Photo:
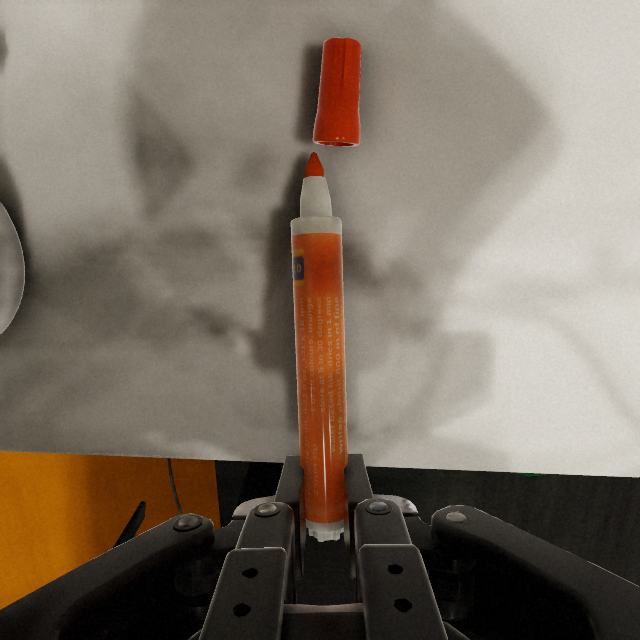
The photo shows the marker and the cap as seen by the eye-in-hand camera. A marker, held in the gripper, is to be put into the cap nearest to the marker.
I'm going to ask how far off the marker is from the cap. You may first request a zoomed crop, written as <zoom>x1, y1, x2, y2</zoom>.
<zoom>240, 120, 380, 260</zoom>
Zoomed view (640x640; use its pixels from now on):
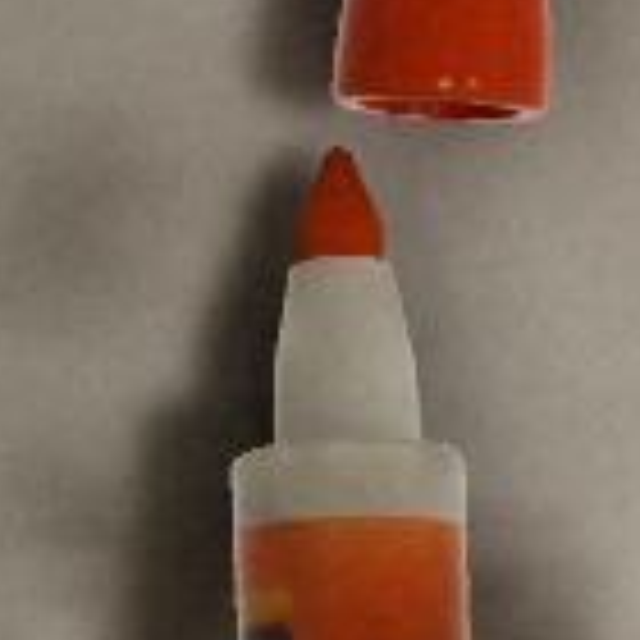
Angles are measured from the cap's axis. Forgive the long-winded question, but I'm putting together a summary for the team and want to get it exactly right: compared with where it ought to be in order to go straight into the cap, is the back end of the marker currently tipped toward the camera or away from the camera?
Toward
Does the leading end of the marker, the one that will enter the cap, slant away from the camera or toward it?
away
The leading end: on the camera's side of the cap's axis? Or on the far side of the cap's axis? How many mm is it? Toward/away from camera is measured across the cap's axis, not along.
Can't tell exactly from this view: somewhere between 6 mm to the camera's side and 6 mm to the far side. A closer look or another angle would help.
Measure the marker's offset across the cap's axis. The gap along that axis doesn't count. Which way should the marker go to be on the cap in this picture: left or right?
right
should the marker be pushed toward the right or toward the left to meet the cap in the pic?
toward the right
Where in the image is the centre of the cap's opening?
[439, 108]
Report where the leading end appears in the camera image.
[337, 145]
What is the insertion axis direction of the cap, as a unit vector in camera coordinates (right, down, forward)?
[0.06, -0.96, -0.28]
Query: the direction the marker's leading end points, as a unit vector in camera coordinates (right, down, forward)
[-0.03, -1.00, -0.05]
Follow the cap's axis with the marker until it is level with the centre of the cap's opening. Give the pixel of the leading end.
[339, 106]
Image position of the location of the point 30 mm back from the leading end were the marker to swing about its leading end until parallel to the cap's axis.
[313, 575]
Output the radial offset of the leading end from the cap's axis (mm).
7 mm
